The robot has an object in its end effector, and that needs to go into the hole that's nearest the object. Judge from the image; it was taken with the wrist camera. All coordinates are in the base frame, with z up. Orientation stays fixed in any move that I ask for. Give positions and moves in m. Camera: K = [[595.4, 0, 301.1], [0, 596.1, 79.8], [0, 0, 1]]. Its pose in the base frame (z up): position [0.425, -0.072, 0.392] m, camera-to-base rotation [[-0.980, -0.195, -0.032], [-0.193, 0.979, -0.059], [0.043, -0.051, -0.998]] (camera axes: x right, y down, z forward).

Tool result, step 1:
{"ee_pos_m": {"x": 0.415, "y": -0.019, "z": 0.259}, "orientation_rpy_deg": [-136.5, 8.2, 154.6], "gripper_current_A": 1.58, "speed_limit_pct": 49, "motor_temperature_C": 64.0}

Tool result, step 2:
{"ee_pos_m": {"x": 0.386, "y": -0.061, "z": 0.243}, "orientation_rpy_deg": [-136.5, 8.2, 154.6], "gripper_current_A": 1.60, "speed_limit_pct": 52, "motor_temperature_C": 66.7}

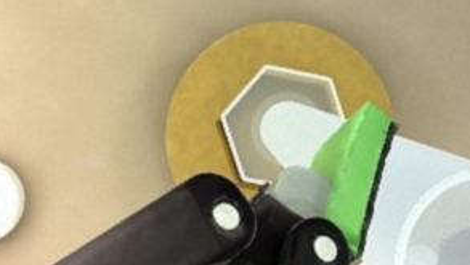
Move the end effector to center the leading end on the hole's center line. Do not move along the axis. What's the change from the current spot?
{"x": 0.002, "y": 0.005, "z": 0.000}
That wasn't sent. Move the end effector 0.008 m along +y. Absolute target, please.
{"x": 0.386, "y": -0.053, "z": 0.243}
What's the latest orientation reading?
[-136.5, 8.2, 154.6]
